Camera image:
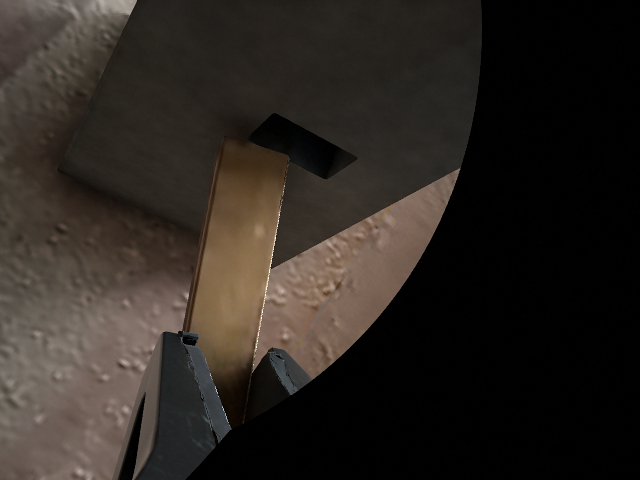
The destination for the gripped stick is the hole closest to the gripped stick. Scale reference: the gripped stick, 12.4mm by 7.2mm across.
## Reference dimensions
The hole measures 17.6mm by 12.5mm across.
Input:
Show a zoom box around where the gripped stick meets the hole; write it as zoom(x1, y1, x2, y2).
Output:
zoom(90, 30, 430, 370)
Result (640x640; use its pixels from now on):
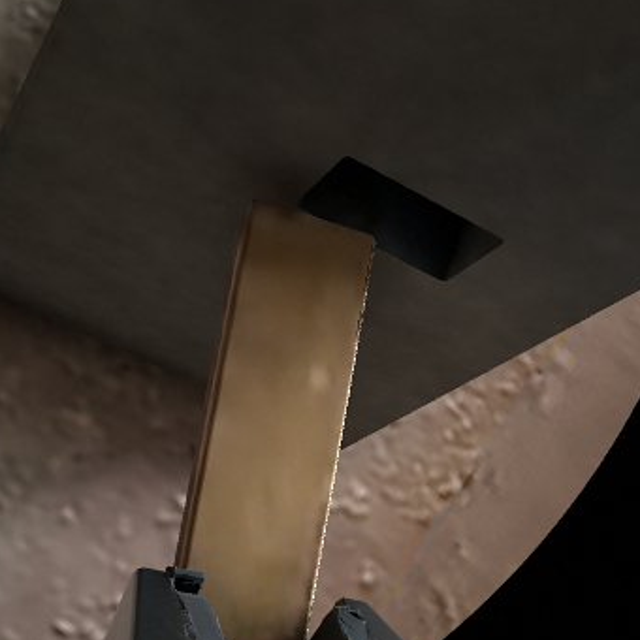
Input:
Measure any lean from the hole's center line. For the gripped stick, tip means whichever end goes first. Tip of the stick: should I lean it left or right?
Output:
Right.
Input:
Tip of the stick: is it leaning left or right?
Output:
Left.
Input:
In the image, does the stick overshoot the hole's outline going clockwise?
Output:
No.
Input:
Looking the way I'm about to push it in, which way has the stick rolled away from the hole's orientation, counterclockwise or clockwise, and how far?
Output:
Counterclockwise, 8°.
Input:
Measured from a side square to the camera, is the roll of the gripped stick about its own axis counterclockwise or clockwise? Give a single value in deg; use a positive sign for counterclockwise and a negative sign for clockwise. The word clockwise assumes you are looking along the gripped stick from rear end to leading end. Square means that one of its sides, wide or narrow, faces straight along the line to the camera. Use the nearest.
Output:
-10
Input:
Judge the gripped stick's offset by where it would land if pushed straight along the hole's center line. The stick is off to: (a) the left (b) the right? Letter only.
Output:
a
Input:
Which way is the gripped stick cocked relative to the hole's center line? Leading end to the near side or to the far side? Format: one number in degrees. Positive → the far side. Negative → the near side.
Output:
-4
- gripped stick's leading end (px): (306, 226)
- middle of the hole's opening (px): (398, 222)
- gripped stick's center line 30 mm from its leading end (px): (254, 528)
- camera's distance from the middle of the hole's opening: 13.4 cm
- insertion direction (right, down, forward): [0.26, -0.88, 0.40]
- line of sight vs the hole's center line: 60°
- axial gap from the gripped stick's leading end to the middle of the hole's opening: 3 mm
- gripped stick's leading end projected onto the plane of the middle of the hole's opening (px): (315, 203)
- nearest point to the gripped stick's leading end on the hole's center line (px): (390, 246)
